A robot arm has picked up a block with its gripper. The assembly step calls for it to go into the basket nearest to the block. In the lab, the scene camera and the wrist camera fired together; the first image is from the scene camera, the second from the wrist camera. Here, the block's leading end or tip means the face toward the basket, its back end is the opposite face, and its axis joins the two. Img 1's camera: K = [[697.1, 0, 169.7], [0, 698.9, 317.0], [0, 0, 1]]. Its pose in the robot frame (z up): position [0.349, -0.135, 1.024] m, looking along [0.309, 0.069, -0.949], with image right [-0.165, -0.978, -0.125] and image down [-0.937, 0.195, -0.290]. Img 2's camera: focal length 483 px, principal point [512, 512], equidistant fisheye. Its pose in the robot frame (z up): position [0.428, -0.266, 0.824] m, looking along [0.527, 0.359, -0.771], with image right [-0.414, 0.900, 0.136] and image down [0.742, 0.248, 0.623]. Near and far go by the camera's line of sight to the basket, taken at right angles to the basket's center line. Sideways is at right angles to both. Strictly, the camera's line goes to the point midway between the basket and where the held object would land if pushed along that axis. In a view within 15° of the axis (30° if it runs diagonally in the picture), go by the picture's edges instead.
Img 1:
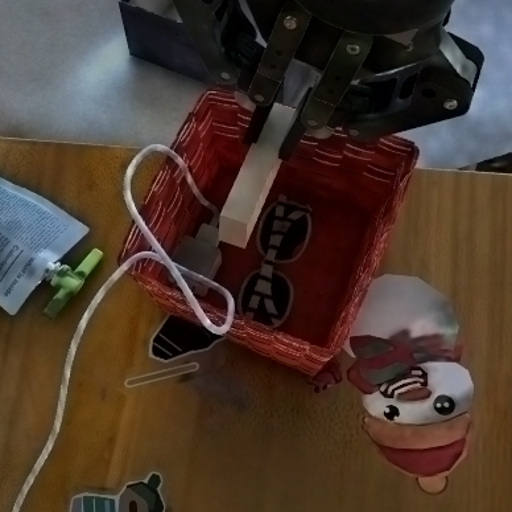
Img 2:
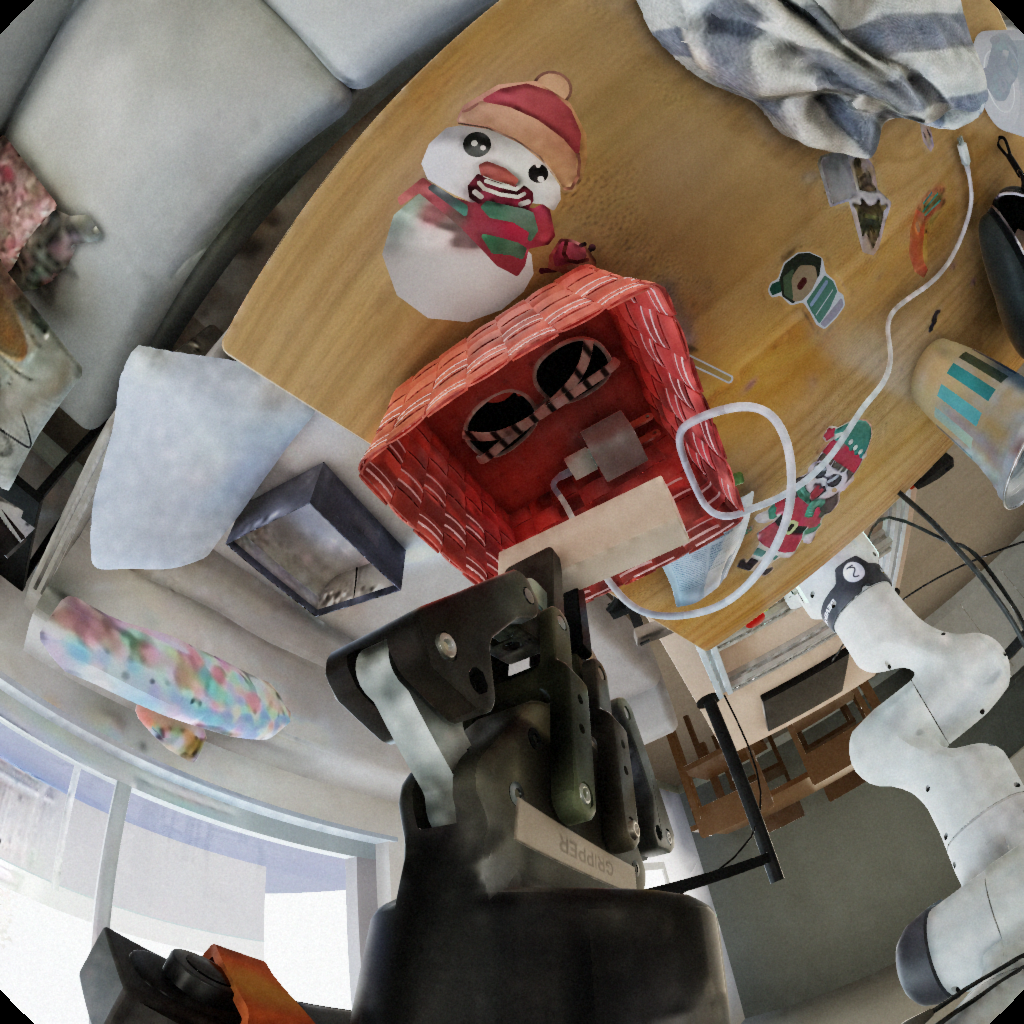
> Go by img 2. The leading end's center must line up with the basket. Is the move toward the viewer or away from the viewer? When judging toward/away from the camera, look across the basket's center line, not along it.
toward
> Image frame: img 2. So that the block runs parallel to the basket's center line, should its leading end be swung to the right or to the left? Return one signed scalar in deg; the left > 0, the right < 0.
7.6
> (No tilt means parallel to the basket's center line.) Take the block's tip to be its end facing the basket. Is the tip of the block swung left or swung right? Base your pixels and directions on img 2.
It's swung right.
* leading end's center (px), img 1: [256, 187]
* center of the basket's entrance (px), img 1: [266, 212]
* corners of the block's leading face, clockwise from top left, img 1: [266, 130], [291, 138], [244, 249], [218, 240]
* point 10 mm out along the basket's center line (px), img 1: [267, 204]
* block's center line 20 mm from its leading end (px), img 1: [259, 165]
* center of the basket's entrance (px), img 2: [575, 485]
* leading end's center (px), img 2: [584, 526]
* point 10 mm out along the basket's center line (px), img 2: [580, 500]
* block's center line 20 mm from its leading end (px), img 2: [590, 562]
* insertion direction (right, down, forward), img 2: [-0.14, -0.62, 0.77]
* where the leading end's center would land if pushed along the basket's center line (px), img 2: [575, 502]
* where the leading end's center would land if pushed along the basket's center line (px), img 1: [256, 201]
